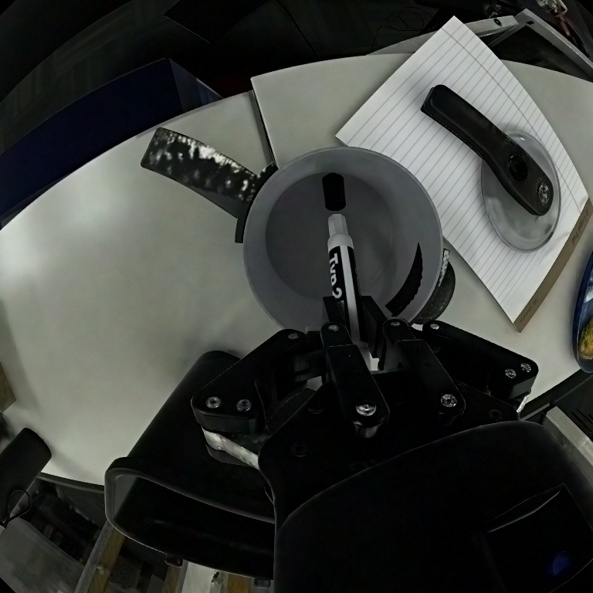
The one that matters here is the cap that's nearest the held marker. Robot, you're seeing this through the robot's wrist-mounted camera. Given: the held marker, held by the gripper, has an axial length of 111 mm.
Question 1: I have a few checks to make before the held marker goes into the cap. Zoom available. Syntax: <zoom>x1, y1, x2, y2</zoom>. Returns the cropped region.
<zoom>290, 170, 400, 280</zoom>
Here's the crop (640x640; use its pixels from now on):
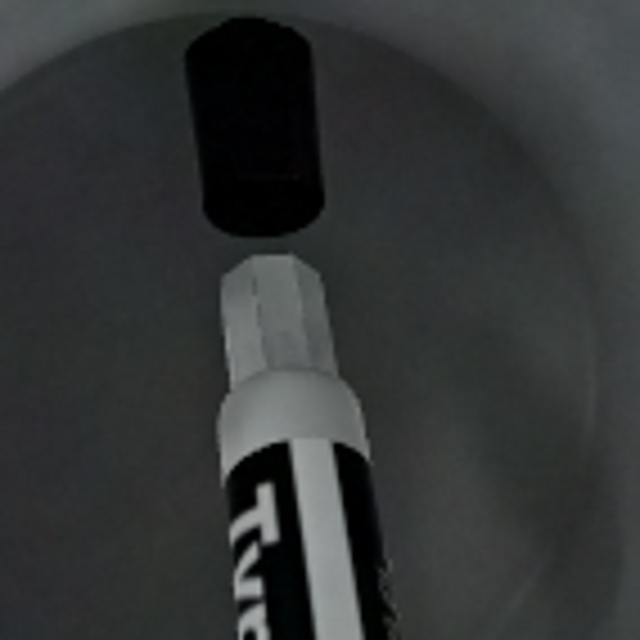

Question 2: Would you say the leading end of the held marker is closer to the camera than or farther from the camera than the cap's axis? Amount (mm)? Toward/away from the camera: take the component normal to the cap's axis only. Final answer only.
3.7 mm closer

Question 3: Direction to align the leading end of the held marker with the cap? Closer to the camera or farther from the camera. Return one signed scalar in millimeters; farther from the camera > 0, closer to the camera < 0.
3.7

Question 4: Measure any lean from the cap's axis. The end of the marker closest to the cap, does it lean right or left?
It leans left.

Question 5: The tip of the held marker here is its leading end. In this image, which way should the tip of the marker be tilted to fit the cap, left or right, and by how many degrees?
Right, 2 degrees

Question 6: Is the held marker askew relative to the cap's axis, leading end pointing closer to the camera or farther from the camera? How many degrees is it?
13° farther

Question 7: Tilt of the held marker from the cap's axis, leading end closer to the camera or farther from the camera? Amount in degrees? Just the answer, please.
13° farther

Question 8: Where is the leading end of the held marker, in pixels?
[269, 289]

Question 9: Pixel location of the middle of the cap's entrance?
[264, 207]

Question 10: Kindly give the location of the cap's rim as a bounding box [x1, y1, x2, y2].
[213, 179, 315, 234]

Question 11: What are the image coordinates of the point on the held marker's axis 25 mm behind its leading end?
[293, 446]

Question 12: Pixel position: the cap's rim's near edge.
[261, 180]

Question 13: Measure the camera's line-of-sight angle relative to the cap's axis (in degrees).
57

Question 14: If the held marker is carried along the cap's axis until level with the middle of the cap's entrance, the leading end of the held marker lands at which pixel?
[259, 192]

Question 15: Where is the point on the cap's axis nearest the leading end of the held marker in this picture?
[274, 303]
